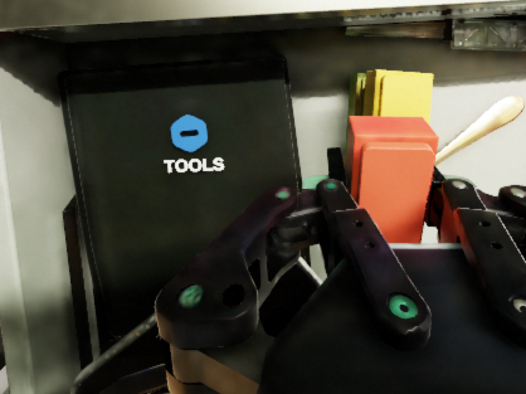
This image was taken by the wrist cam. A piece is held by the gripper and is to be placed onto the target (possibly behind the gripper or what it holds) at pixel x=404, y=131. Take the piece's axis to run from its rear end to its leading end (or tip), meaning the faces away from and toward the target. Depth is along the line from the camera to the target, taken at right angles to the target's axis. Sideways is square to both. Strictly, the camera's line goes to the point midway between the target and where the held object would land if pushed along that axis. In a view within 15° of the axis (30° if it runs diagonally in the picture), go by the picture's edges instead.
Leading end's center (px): (379, 178)
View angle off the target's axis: 24°
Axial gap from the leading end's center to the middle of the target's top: 17 mm
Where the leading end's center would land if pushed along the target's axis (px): (368, 168)
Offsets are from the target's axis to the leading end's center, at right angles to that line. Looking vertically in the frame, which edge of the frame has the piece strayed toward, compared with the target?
The bottom edge
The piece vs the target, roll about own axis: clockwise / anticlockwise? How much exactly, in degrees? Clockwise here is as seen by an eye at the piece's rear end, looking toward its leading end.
Anticlockwise, 4°
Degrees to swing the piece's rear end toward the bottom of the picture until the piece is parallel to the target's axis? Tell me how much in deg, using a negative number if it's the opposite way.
-19
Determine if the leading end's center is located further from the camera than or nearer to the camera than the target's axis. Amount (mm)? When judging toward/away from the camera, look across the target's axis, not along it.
Nearer, 7 mm
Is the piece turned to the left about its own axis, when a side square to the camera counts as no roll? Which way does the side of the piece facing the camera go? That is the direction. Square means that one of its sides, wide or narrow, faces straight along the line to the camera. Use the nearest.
No
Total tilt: 19°
